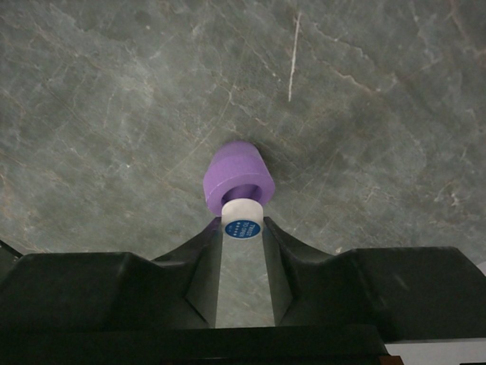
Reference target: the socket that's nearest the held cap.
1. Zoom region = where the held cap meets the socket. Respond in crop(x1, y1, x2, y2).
crop(190, 160, 290, 260)
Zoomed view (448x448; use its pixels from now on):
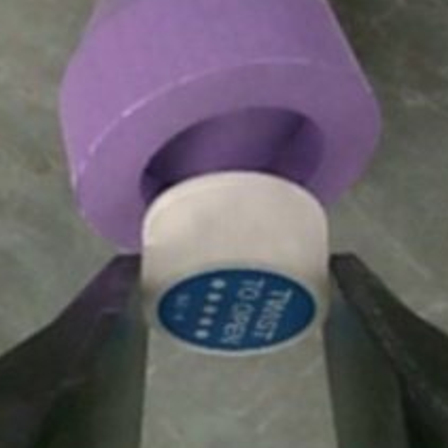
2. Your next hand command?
Swing the held cap's tail end 14 degrees right and 7 degrees to the far side, pivoting on its leading end. Move the held cap 2.9 mm right and 3.9 mm to the near side. Then guide it straight in.
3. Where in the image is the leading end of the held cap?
[235, 229]
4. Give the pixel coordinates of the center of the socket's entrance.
[233, 170]
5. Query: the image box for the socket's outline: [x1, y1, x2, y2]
[138, 106, 325, 226]
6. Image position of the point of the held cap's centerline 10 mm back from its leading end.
[236, 281]
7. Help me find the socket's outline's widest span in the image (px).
193
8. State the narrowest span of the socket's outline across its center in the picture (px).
107
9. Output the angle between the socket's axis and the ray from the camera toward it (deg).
56
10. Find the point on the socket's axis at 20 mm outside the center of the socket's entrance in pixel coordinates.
[267, 271]
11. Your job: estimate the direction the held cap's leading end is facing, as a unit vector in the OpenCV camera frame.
[-0.02, -0.72, 0.69]
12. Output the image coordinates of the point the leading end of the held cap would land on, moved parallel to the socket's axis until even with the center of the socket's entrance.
[221, 187]
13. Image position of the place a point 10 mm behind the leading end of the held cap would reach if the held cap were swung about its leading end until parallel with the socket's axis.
[251, 281]
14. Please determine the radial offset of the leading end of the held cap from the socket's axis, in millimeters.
4.9
